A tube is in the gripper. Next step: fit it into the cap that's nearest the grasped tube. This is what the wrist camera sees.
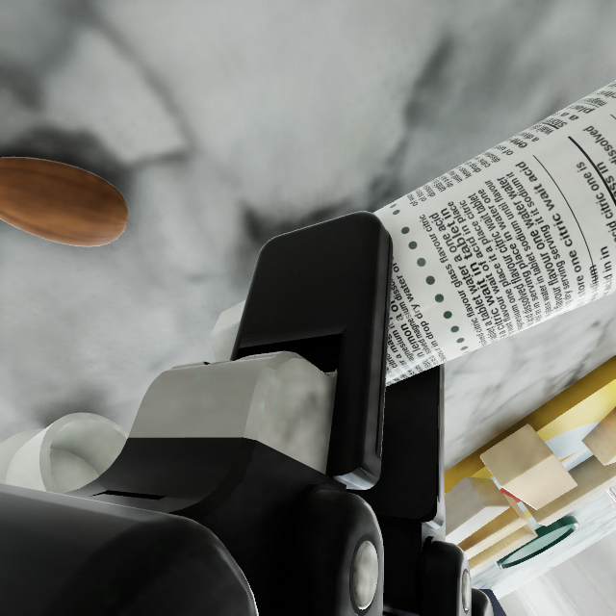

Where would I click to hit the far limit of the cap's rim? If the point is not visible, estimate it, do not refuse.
(135, 448)
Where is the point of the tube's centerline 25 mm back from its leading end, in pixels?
(359, 312)
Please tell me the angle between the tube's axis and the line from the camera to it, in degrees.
63
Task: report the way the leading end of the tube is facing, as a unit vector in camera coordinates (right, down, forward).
[-0.86, 0.43, 0.28]
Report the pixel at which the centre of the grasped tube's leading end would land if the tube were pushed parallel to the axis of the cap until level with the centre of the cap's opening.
(109, 469)
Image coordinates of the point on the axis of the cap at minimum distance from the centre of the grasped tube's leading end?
(245, 366)
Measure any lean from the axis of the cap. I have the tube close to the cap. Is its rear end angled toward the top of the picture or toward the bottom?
Bottom
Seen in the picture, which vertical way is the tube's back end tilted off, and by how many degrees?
Down, 10°
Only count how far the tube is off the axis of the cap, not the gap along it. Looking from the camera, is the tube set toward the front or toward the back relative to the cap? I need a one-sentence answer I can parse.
It is set toward the back.
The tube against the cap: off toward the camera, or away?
away
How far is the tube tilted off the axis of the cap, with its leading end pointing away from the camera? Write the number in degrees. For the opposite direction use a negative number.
10
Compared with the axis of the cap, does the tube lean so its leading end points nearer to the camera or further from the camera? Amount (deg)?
10° further
